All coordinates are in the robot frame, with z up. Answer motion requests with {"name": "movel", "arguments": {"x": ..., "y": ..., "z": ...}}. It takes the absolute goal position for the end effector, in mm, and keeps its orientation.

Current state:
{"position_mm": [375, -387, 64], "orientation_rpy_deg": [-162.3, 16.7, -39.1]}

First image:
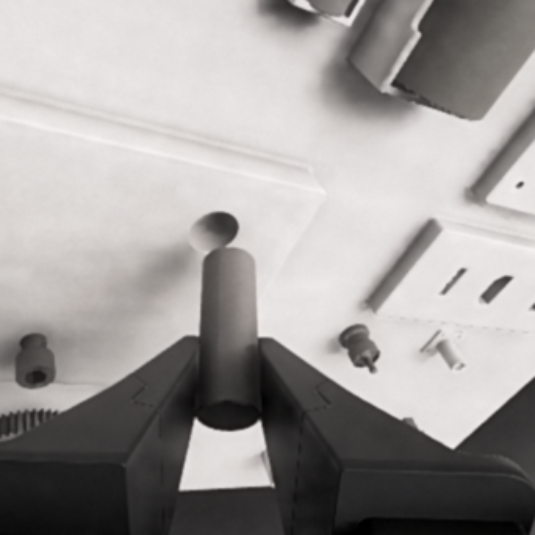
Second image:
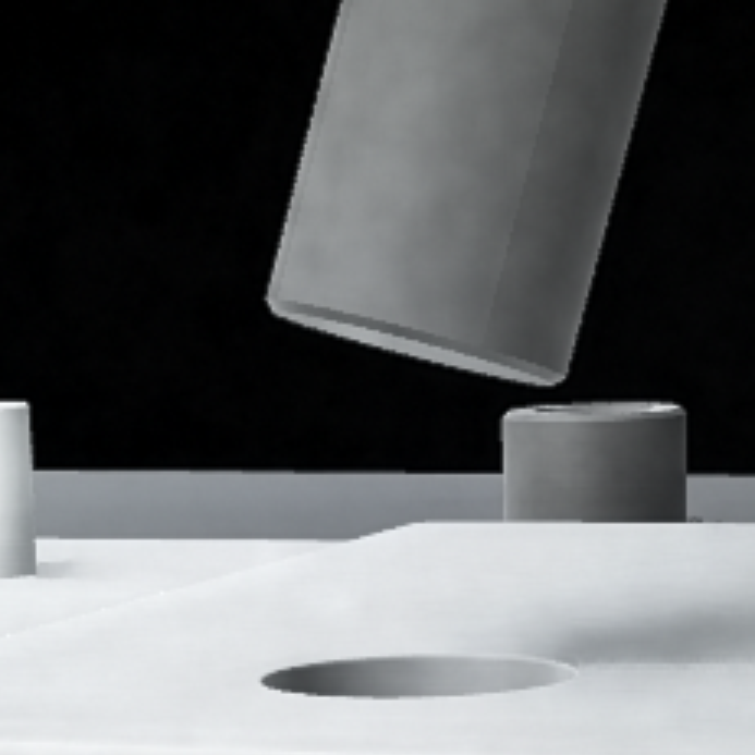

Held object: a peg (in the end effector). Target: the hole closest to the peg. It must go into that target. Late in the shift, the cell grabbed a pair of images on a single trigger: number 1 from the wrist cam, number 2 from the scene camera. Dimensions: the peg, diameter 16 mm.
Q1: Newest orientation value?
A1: [-162.3, 16.7, -39.1]
